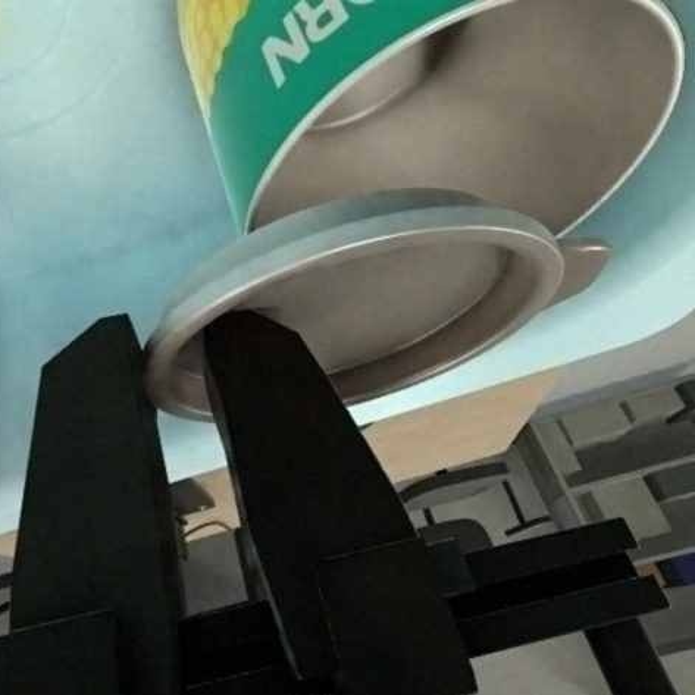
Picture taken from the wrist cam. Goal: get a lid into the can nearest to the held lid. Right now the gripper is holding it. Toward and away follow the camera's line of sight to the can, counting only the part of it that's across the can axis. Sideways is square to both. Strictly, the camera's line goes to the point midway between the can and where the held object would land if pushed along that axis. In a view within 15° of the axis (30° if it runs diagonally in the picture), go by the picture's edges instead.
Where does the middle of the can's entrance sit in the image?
(447, 202)
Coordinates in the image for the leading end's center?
(329, 304)
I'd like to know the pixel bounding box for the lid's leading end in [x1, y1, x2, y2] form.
[159, 185, 509, 374]
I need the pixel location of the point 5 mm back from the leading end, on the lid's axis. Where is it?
(338, 332)
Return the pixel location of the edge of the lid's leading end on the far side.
(367, 352)
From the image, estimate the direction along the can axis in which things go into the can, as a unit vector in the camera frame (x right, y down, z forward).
[-0.22, -0.86, 0.46]
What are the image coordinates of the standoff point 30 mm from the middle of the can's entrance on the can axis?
(548, 387)
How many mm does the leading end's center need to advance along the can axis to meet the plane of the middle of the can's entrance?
4.8 mm
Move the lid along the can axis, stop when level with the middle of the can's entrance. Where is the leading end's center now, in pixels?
(320, 280)
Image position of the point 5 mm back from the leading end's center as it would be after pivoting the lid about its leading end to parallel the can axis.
(339, 331)
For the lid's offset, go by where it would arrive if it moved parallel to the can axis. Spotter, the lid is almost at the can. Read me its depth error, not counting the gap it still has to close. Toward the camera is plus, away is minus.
-4.7 mm
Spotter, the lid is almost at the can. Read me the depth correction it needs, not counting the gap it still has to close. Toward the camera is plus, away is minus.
+4.7 mm
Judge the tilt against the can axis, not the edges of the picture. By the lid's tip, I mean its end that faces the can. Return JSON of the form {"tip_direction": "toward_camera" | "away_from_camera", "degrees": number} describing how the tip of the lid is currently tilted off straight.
{"tip_direction": "toward_camera", "degrees": 4}
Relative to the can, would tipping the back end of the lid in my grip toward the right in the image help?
Yes
